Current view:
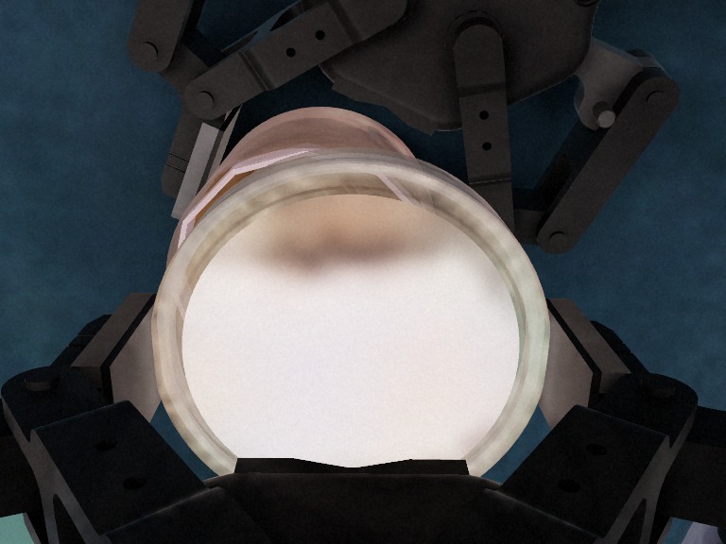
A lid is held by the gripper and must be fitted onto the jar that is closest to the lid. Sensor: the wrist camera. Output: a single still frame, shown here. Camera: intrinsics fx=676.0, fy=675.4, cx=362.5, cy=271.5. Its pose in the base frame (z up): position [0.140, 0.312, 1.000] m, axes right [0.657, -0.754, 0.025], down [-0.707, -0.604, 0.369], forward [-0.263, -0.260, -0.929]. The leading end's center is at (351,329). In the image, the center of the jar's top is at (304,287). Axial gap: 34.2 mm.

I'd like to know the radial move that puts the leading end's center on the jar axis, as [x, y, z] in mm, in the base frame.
[-11.3, 7.0, 0.0]
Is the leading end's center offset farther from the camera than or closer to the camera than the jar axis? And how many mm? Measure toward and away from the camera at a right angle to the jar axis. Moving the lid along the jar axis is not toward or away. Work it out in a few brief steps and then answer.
Leading end at (351,329), jar at (304,287)
Gap along the axis ≈ 34.2 mm
Pushed straight on, it lands at (350,273)
Its miss has a component of 16.4 px closer to the camera
Scale that way ≈ 3.34 px/mm
Offset = 16.4 / 3.34 = 4.9 mm
Final answer: 4.9 mm closer
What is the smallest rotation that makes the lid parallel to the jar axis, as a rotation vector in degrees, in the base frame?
[1, 0, 0]
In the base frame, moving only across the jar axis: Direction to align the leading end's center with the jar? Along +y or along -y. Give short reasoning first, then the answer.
Move right ≈ -12.4 mm, along [0.60, -0.80, 0.00]
Move farther from the camera ≈ 4.9 mm, along [-0.80, -0.60, 0.00]
y: -12.4 × -0.8 + 4.9 × -0.6 = 7.0 mm
Final answer: +y
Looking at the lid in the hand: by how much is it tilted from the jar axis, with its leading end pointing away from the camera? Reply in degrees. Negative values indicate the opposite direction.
1
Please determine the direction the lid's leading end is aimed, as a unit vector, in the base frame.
[-0.01, -0.02, -1.00]
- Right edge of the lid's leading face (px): (531,340)
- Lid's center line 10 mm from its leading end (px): (351,349)
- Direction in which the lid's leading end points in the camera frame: [-0.02, -0.35, 0.94]
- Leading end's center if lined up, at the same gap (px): (296,345)
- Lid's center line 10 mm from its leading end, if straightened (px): (351,350)
